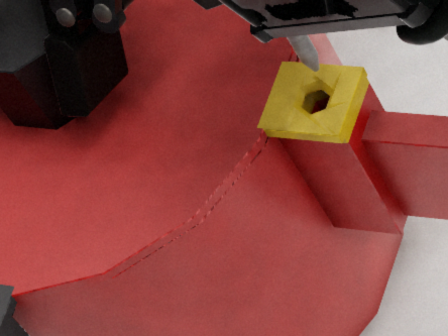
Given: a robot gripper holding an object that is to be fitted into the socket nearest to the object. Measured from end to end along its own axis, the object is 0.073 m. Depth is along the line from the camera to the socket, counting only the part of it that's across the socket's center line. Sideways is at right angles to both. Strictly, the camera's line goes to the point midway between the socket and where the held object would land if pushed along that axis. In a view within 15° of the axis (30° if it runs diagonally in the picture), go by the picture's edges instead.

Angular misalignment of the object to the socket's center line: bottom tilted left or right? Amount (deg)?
0 degrees
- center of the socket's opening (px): (313, 98)
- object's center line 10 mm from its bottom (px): (300, 42)
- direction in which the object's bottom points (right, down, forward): [0.40, 0.48, 0.78]
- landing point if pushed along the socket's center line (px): (329, 91)
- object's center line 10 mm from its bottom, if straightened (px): (300, 42)
